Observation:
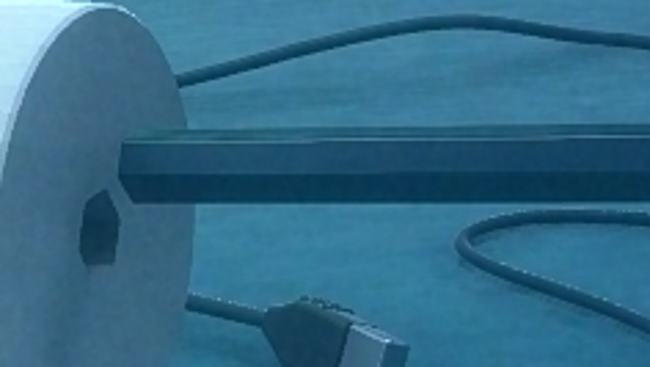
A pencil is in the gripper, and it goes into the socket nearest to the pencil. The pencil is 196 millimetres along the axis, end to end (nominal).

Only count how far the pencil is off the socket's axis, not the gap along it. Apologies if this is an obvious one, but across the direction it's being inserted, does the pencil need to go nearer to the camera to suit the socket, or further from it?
further
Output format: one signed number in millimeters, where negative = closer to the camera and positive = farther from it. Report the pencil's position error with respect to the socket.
-2
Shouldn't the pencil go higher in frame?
No
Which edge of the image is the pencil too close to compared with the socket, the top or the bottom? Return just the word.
top
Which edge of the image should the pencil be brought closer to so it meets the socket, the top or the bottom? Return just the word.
bottom
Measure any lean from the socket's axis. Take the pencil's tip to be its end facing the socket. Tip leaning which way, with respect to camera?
Away from the camera.
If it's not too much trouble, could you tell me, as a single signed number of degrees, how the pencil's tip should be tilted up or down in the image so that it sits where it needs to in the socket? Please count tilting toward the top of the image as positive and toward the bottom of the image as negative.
+3.0°
